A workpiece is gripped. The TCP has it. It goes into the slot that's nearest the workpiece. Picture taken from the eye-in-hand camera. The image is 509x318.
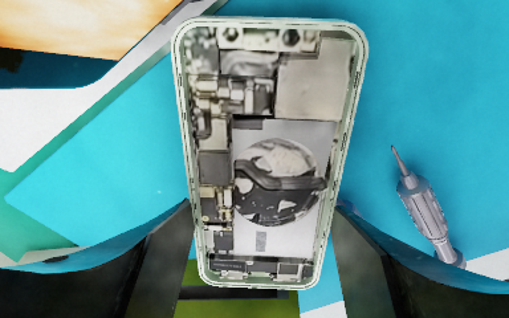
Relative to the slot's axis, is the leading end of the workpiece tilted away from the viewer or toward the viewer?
Toward

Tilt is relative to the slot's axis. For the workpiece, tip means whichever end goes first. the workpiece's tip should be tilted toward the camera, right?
no

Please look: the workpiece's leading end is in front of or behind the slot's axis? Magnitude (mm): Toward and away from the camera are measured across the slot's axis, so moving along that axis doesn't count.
In front, 6.7 mm

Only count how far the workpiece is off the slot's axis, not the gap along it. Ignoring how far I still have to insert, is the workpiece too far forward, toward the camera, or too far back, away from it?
It's too far forward.

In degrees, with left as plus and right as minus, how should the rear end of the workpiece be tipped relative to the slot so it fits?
+7°

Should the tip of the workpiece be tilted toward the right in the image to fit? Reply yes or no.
yes

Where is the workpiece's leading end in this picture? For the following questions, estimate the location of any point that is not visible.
(257, 283)

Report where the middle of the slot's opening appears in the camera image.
(221, 292)

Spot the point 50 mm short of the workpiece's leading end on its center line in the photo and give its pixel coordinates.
(261, 223)

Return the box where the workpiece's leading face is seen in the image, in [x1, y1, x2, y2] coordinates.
[209, 275, 305, 291]

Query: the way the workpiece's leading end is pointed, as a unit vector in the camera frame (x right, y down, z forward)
[-0.03, 0.85, 0.52]

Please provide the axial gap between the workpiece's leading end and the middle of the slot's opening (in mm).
11.0 mm

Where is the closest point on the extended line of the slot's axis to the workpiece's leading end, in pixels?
(219, 282)

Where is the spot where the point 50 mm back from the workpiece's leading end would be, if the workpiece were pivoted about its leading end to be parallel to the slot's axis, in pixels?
(251, 229)

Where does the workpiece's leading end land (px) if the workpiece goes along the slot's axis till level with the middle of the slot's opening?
(259, 292)
